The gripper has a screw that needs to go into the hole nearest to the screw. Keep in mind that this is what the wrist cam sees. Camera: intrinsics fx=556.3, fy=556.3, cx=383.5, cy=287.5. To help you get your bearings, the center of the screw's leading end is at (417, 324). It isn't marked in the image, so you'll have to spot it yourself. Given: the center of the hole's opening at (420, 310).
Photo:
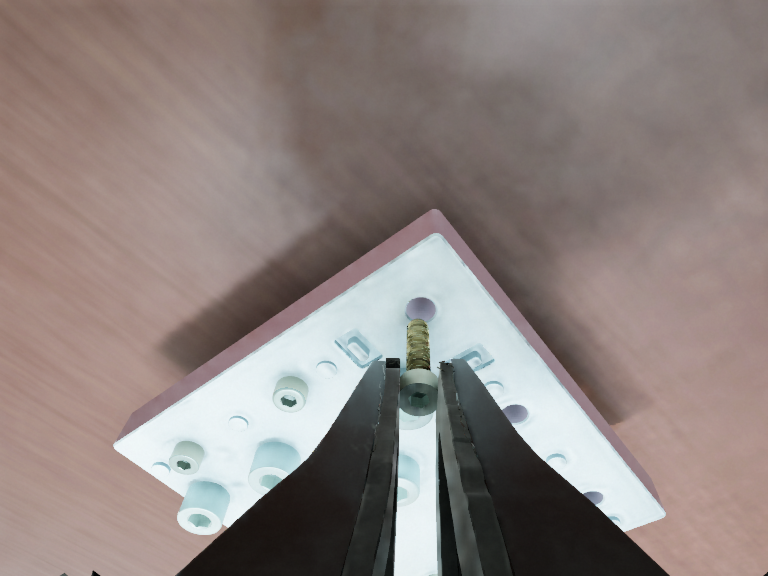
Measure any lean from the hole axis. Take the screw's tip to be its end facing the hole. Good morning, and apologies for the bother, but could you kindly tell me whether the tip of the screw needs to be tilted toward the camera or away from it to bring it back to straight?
Toward
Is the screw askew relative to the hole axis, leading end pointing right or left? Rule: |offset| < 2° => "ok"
ok
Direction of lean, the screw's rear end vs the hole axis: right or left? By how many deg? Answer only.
right, 1°
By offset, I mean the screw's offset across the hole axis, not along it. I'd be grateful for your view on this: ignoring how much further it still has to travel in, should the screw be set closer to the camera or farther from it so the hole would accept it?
closer
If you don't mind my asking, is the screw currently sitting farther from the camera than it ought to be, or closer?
farther
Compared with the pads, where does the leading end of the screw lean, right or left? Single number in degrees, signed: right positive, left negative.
-1
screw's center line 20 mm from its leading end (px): (418, 384)
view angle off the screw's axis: 34°
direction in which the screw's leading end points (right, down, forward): [0.04, -0.51, 0.86]
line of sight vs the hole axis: 35°
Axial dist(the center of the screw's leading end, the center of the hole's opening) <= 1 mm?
yes
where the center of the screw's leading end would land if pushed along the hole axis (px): (417, 322)
